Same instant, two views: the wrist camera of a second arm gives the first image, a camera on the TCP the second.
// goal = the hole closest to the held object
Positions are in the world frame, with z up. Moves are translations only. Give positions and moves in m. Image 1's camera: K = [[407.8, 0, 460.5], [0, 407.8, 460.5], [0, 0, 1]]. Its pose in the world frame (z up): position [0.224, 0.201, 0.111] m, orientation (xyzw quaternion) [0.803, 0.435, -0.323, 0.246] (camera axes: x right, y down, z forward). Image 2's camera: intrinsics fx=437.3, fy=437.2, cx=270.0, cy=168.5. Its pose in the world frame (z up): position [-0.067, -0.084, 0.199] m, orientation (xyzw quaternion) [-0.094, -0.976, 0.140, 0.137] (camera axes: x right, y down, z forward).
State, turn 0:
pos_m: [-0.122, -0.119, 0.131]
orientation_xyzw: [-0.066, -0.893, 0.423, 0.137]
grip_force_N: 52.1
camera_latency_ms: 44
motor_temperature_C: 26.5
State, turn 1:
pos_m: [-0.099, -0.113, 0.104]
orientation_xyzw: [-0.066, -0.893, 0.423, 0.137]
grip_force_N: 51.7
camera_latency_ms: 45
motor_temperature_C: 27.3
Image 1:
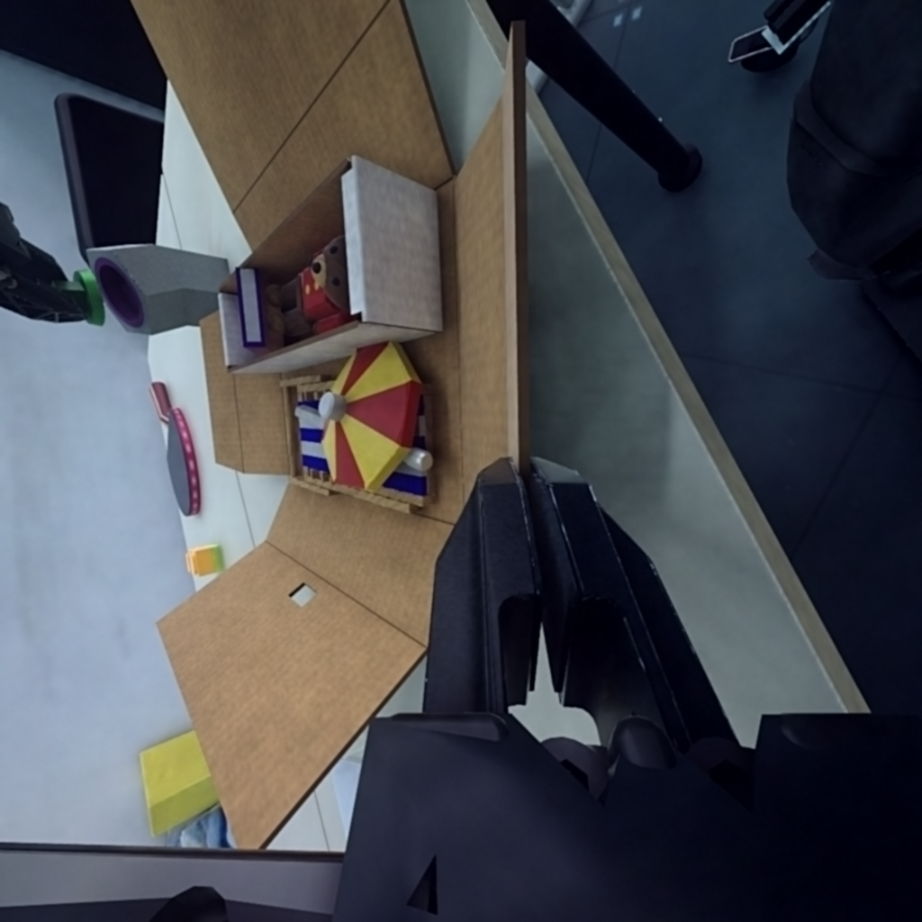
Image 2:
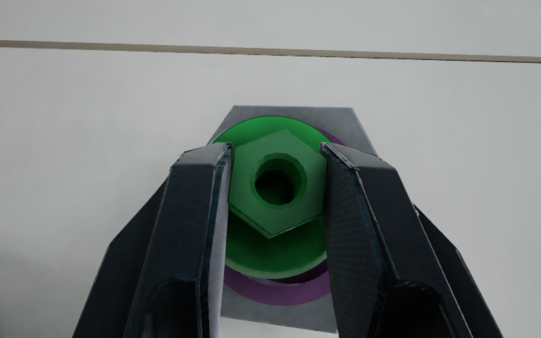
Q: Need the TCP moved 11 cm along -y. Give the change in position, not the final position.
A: [0.000, -0.110, 0.000]
